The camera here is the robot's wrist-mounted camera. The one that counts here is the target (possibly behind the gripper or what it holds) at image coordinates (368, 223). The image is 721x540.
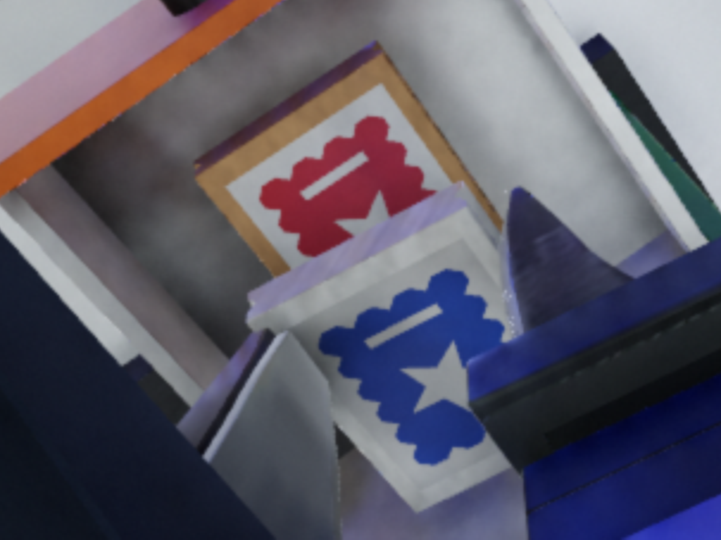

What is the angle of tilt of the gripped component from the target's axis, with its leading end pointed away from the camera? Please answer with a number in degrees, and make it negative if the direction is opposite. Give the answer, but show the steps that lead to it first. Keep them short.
If it were straight, the gripped component would be seen about 32° from end-on
It's seen about 41° from end-on
Its rear end leans 41 - 32 = 9° away from the camera, so its leading end points towards the camera
=> -9

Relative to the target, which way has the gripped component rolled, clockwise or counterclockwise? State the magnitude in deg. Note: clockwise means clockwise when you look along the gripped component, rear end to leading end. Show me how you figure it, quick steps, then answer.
Across its leading end, its midline runs from (334, 392) to (540, 287)
Matched to the target, that would run from (334, 392) to (540, 287)
So it's rolled about 0°
=> 0 degrees

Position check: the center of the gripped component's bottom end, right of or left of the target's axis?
right

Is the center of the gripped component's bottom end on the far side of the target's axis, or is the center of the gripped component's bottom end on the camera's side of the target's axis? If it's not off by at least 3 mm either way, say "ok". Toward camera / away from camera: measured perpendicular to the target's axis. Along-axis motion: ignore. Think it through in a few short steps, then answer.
Leading end at (436, 340), target at (368, 223)
Gap along the axis ≈ 22.1 mm
Pushed straight on, it lands at (408, 264)
Its miss has a component of 52.1 px away from the camera
Scale that way ≈ 6.09 px/mm
Offset = 52.1 / 6.09 = 8.6 mm
=> far side

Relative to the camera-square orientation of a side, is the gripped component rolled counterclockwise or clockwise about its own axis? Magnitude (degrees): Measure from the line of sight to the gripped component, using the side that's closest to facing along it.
counterclockwise, 25 degrees

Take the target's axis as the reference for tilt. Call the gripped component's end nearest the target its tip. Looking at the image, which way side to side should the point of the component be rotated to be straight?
Left

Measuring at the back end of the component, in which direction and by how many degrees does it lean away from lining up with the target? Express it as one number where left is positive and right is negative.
+9°
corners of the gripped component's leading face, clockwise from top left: (246, 292), (462, 178), (609, 385), (413, 482)
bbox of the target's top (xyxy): [191, 52, 529, 381]
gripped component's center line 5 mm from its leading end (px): (439, 366)
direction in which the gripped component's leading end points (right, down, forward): [-0.13, -0.50, 0.85]
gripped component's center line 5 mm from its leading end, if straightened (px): (443, 360)
